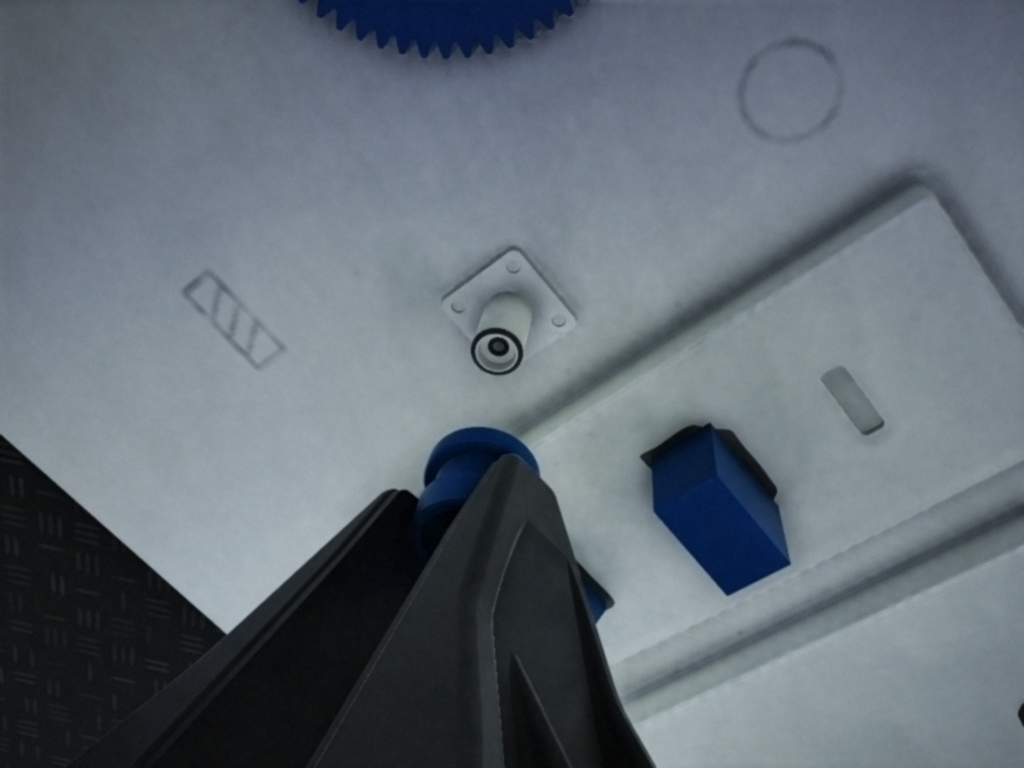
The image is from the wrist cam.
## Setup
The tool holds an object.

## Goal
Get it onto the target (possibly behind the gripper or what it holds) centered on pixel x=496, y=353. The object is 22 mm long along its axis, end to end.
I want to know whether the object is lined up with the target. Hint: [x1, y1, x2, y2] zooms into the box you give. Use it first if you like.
[360, 240, 630, 510]
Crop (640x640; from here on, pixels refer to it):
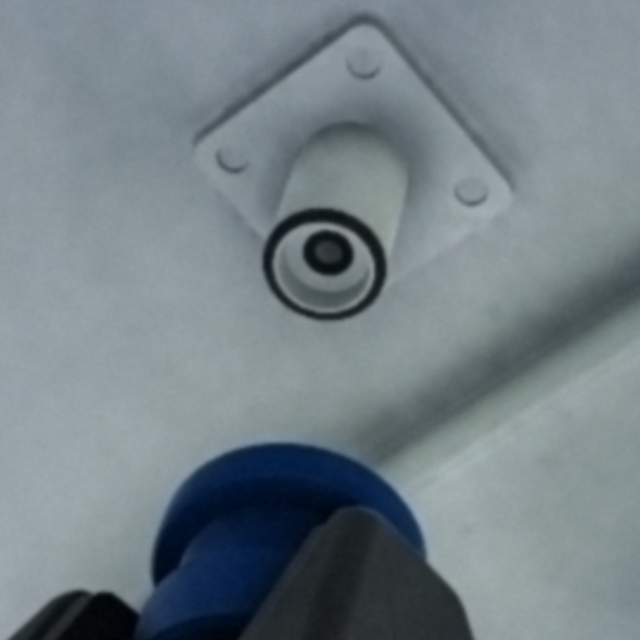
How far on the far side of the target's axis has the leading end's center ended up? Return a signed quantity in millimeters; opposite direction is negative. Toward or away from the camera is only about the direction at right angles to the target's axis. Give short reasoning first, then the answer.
Leading end at (293, 552), target at (323, 268)
Gap along the axis ≈ 35.0 mm
Pushed straight on, it lands at (370, 260)
Its miss has a component of 20.5 px towards the camera
Scale that way ≈ 13.16 px/mm
Offset = 20.5 / 13.16 = 1.6 mm
Final answer: -1.6
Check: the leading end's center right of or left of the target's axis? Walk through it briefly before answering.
Leading end at (293, 552), target at (323, 268)
Gap along the axis ≈ 35.0 mm
Pushed straight on, it lands at (370, 260)
Its miss has a component of 42.9 px right
Scale that way ≈ 14.91 px/mm
Offset = 42.9 / 14.91 = 2.9 mm
Final answer: Right
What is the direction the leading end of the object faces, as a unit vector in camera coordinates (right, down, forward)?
[0.13, -0.49, 0.86]
